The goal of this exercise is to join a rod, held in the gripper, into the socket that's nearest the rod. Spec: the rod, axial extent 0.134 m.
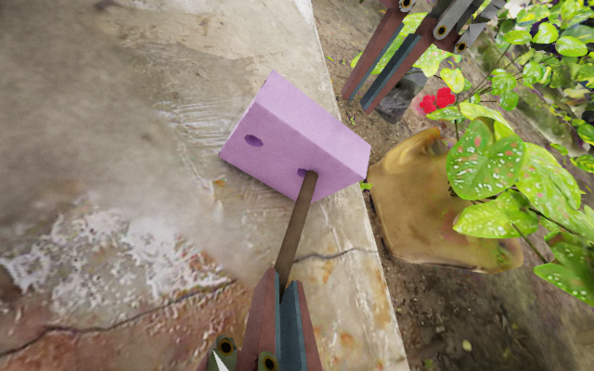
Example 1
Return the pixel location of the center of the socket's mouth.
(304, 173)
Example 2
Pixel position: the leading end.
(312, 173)
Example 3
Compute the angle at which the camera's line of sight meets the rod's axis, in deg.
48
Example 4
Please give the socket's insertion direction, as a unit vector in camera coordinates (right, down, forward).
[0.28, -0.81, 0.51]
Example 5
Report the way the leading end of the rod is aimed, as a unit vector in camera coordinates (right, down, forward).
[0.26, -0.74, 0.62]
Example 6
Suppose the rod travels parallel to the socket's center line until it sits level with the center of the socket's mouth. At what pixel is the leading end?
(312, 172)
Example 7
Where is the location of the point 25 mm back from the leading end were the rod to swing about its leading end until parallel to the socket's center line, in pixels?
(305, 195)
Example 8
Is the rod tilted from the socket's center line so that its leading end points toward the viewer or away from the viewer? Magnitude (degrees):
7 deg away
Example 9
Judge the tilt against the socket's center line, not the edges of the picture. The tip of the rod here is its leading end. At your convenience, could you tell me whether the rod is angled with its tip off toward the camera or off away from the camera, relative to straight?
Away
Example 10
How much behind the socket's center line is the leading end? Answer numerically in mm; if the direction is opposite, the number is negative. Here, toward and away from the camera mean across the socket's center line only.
-5.6
